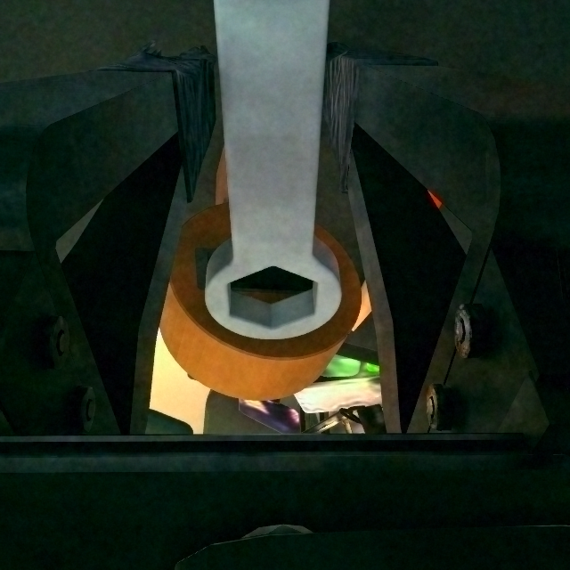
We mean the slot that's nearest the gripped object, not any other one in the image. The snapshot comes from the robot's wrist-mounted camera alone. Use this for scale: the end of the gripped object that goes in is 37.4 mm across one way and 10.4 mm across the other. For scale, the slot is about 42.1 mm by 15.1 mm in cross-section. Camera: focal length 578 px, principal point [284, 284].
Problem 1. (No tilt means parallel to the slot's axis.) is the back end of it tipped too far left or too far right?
left

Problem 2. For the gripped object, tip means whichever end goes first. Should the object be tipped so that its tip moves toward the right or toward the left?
Its tip should move toward the left.

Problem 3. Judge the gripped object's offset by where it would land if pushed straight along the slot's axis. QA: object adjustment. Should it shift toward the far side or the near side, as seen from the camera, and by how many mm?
Far side, 26 mm

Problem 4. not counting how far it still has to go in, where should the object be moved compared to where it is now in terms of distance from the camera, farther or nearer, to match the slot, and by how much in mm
farther, 26 mm

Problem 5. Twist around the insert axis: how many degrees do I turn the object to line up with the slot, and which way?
6.9°, counterclockwise

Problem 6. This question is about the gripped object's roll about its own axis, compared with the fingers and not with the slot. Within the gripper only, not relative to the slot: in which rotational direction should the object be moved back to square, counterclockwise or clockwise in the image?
Clockwise

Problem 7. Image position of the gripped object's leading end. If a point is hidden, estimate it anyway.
[274, 326]

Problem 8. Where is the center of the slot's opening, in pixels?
[268, 272]

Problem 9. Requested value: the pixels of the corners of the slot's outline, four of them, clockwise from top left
[206, 251], [321, 259], [329, 292], [210, 286]

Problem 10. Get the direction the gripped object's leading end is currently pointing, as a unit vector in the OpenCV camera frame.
[0.00, 0.64, 0.76]

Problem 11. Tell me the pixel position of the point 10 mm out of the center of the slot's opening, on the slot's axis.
[276, 253]

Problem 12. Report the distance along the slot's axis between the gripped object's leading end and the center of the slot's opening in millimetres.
7 mm

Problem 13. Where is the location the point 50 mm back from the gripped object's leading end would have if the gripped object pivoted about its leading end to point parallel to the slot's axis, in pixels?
[328, 214]

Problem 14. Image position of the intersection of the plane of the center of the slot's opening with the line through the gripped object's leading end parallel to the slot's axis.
[268, 338]

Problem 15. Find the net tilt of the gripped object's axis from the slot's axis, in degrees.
15.8°
